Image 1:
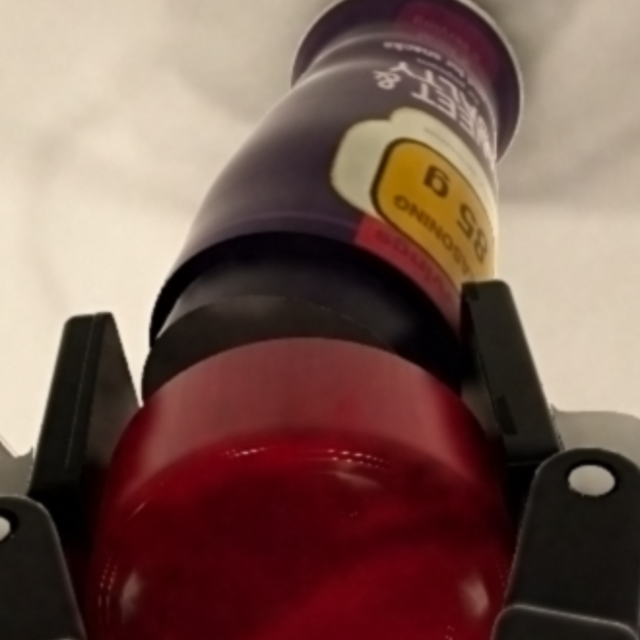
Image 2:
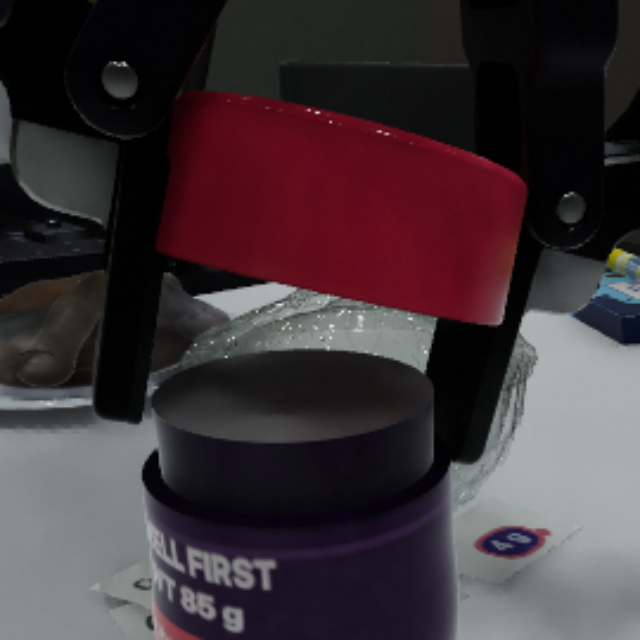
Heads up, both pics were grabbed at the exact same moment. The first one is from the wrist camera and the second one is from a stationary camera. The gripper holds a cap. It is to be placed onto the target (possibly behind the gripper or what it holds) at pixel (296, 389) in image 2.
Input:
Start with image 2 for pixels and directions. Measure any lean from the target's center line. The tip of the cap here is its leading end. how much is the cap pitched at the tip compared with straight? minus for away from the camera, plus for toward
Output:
+10°

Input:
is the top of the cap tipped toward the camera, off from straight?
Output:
no

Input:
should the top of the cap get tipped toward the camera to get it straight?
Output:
yes

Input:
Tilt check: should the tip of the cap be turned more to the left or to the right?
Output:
right

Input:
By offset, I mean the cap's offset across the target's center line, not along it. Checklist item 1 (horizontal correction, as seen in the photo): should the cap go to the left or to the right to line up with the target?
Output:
Left
